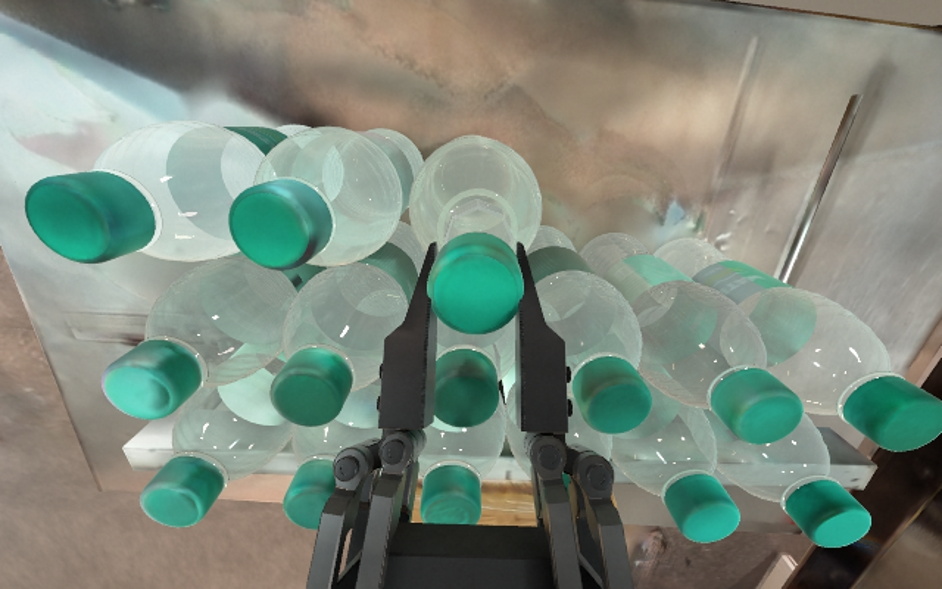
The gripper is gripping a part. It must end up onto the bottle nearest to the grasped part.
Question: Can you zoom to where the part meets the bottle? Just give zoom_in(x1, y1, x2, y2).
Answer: zoom_in(370, 160, 570, 360)
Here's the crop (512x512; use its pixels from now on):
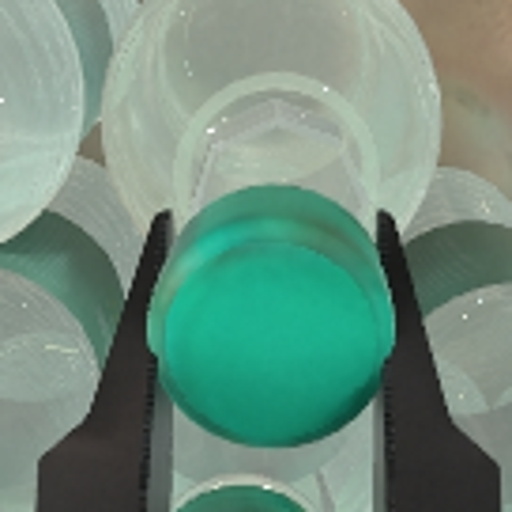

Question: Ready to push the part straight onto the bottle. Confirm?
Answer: No. Tilt the part's back end 3° right, pivoting on its leading end. Move the part 2.0 mm right and 10.0 mm closer to the camera. Then guide it straight on.
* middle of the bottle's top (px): [280, 208]
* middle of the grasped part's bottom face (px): [274, 294]
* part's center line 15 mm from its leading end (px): [270, 336]
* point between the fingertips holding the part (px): [274, 212]
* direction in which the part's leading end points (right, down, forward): [0.04, -0.39, 0.92]
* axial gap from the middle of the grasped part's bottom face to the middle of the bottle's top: 7.0 mm
